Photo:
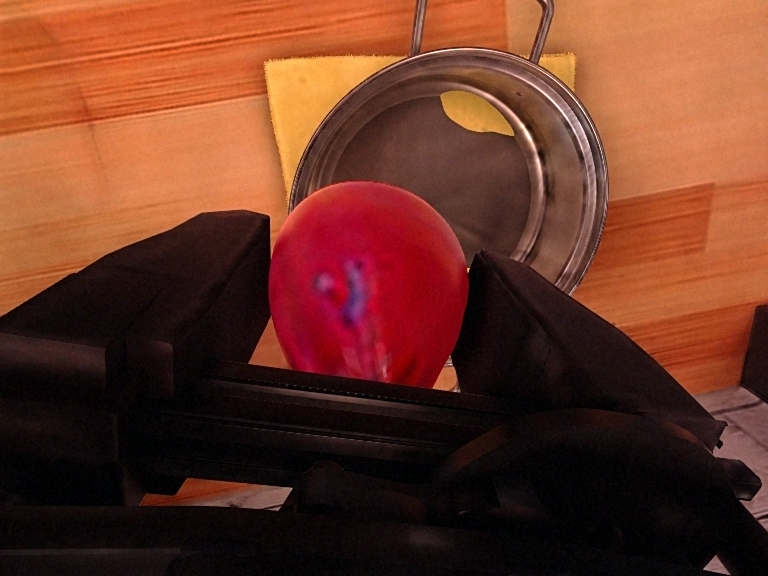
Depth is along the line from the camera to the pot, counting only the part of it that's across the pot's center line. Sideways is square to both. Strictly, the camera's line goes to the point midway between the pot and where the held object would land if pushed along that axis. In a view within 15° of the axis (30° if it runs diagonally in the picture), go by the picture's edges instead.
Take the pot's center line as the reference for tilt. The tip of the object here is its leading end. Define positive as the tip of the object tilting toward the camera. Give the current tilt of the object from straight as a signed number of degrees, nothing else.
-2

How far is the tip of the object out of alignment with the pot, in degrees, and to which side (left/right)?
3 degrees, right

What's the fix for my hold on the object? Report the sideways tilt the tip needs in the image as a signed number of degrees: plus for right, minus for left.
-3°

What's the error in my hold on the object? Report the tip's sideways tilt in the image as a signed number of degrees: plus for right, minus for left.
3°

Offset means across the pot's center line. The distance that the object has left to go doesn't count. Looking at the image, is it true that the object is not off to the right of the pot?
Yes
